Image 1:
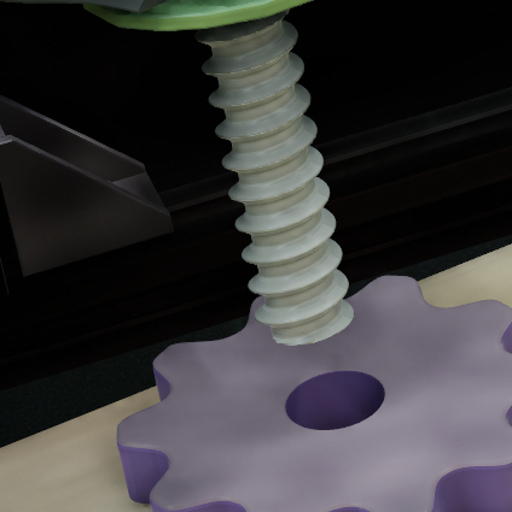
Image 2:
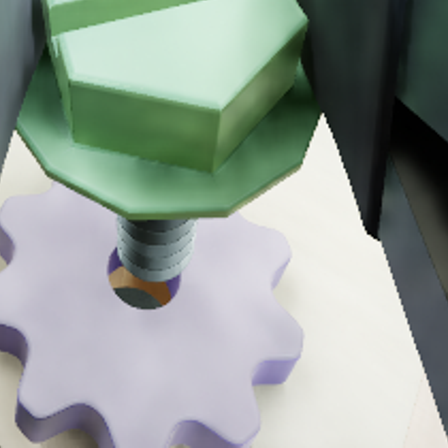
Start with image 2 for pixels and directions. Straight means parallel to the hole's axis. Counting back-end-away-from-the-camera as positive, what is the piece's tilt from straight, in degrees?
-9 degrees
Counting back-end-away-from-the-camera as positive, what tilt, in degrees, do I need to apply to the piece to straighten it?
9 degrees
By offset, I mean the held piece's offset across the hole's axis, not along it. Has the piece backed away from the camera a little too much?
No
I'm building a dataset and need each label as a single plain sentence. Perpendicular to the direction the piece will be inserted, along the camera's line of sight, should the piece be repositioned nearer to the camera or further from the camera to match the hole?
It should be repositioned further from the camera.
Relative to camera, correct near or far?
Far
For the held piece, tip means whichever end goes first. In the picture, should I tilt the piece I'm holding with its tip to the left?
Yes
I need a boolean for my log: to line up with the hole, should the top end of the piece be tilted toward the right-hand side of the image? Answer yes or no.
yes
